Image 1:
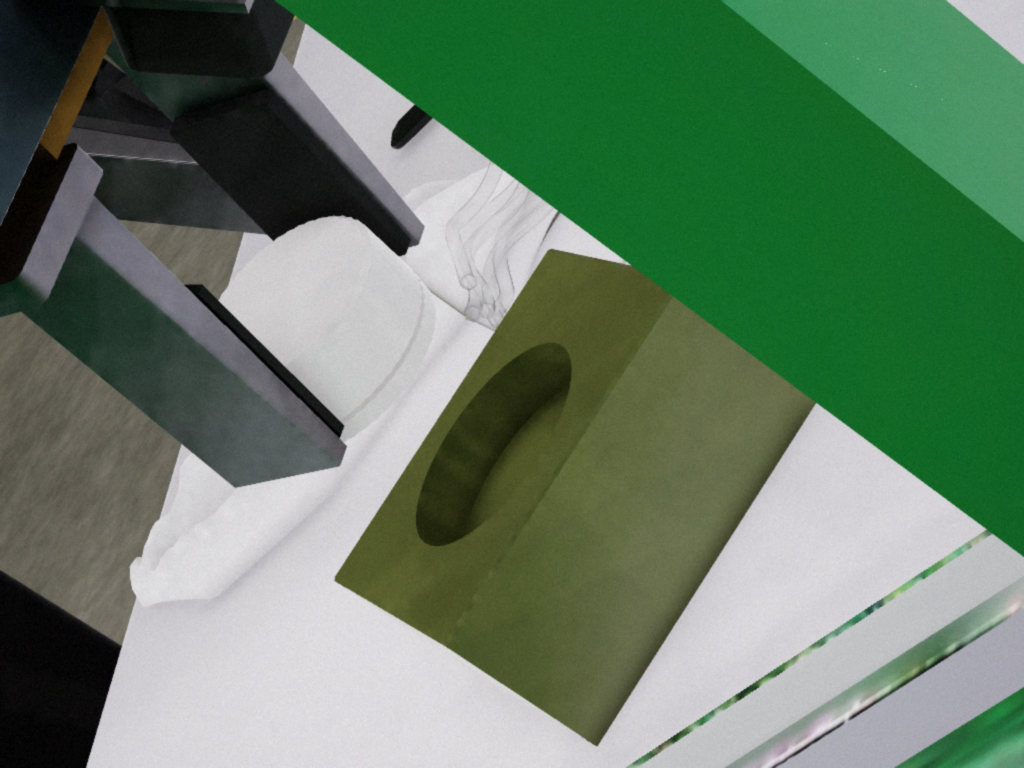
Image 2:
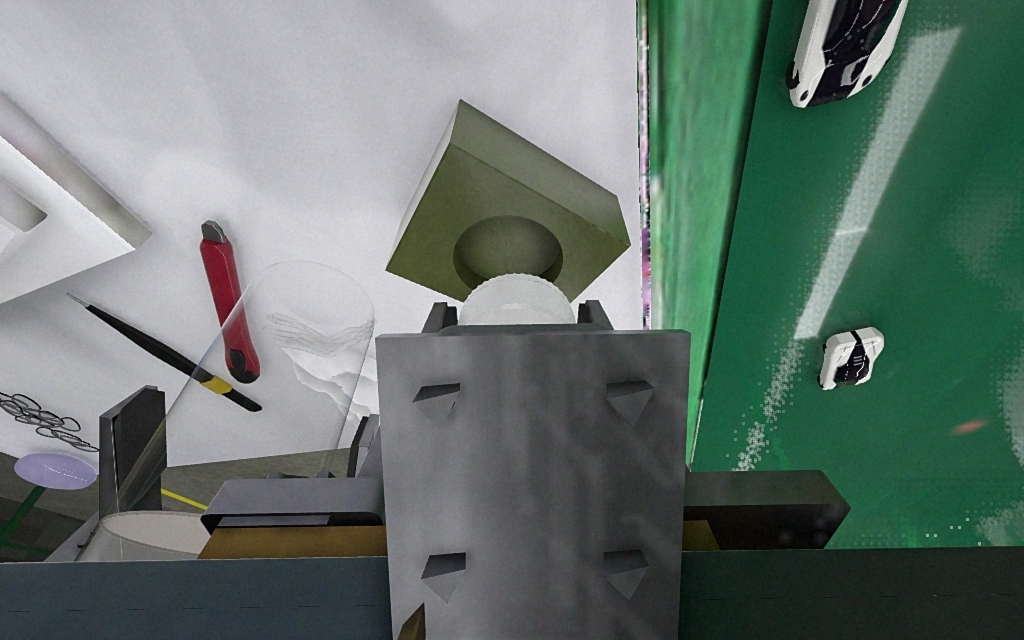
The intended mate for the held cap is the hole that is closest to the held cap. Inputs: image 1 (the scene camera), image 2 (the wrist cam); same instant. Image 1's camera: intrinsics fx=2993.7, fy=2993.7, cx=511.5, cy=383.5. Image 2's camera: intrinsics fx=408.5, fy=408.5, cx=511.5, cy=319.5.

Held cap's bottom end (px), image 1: [349, 365]
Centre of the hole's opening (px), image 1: [492, 443]
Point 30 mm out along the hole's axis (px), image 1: [360, 351]
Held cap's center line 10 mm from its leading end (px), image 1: [312, 331]
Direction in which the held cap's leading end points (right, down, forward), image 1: [0.60, 0.59, 0.54]
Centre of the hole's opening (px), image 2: [508, 262]
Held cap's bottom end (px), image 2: [516, 323]
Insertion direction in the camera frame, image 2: [0.01, -0.75, 0.66]
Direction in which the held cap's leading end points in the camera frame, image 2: [-0.01, -0.57, 0.82]
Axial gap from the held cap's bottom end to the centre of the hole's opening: 31 mm
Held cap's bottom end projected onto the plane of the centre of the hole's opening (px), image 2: [516, 263]
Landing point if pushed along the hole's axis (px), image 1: [484, 460]
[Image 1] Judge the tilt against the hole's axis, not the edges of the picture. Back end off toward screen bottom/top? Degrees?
Toward screen top, 7°
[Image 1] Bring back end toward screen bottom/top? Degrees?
Toward screen bottom, 7°
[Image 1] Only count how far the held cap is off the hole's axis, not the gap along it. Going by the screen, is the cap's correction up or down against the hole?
The correction is up on the screen.
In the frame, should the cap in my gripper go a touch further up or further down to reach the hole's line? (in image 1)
up
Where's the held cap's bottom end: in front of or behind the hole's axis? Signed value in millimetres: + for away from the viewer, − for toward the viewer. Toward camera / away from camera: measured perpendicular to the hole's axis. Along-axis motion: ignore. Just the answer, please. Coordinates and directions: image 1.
-1
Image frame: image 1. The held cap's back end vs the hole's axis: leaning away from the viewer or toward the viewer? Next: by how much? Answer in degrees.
12° toward
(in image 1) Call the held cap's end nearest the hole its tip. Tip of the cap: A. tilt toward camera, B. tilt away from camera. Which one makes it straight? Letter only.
A
